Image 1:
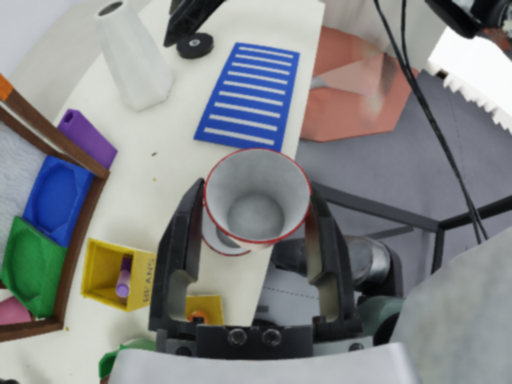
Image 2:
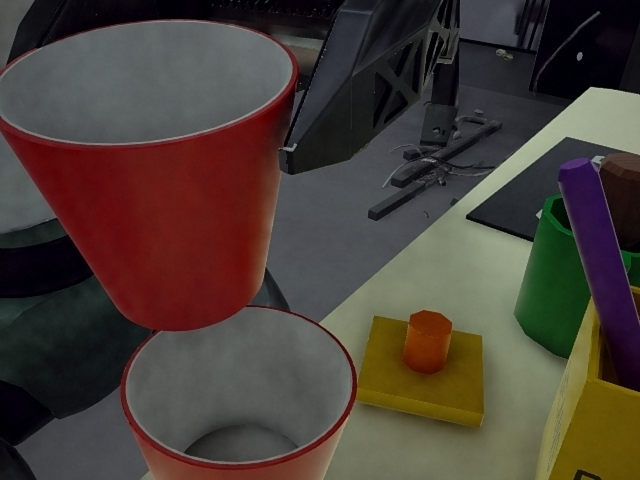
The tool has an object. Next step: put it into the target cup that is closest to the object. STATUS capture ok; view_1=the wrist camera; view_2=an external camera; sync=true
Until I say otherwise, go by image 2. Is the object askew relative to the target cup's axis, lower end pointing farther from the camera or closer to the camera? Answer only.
farther

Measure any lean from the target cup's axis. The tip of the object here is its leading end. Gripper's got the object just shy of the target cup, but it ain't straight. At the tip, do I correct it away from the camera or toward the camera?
Toward

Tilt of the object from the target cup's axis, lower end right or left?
right

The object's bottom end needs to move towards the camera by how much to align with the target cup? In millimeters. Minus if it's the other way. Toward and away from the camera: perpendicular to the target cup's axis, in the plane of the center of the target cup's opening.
+14

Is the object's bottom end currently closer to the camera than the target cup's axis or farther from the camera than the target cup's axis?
farther

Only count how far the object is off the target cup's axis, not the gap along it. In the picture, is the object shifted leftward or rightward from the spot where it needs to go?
It's shifted leftward.

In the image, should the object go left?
No
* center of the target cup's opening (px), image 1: x=232, y=221
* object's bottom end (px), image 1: x=255, y=225
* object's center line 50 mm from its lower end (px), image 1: x=258, y=190
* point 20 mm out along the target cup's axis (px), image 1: x=230, y=215
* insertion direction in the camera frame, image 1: [-0.03, 0.30, 0.95]
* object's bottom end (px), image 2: x=189, y=275
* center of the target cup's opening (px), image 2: x=241, y=372
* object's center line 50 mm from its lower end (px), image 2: x=148, y=71
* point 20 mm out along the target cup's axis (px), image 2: x=241, y=302
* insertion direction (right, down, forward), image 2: [-0.07, 0.87, 0.49]
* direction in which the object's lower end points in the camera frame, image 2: [0.00, 0.77, 0.64]
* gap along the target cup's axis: 19 mm
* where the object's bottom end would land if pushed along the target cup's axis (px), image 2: x=192, y=337
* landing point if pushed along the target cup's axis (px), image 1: x=254, y=229
